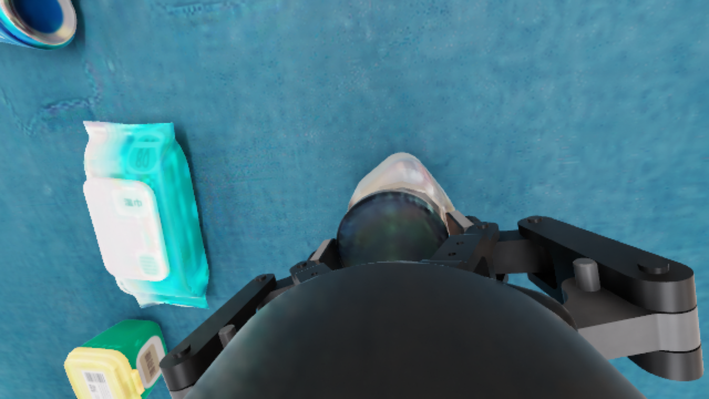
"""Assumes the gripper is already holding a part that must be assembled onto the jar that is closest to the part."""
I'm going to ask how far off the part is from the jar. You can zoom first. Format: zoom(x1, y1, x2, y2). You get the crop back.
zoom(330, 140, 530, 340)
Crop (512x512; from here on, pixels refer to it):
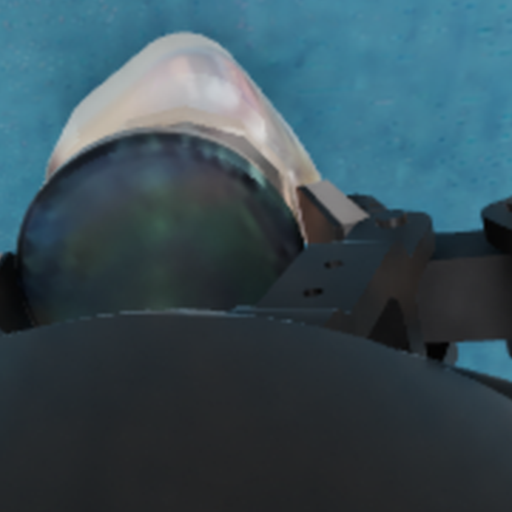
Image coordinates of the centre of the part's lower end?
[159, 261]
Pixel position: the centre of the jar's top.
[183, 226]
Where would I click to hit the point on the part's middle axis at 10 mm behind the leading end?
[160, 275]
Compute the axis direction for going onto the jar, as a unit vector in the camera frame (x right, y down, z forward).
[0.12, -0.30, 0.95]
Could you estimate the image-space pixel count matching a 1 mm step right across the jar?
3.8
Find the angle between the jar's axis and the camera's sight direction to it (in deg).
23
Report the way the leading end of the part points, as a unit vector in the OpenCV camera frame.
[0.12, -0.19, 0.97]
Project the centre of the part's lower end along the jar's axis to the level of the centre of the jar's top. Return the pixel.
[158, 228]
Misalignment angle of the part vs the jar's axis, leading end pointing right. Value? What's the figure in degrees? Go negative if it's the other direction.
-1
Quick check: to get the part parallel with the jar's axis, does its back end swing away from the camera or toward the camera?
Away
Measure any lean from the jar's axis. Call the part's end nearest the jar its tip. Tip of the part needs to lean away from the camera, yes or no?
No
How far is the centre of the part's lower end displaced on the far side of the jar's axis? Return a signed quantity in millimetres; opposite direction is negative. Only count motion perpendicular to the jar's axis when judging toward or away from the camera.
0
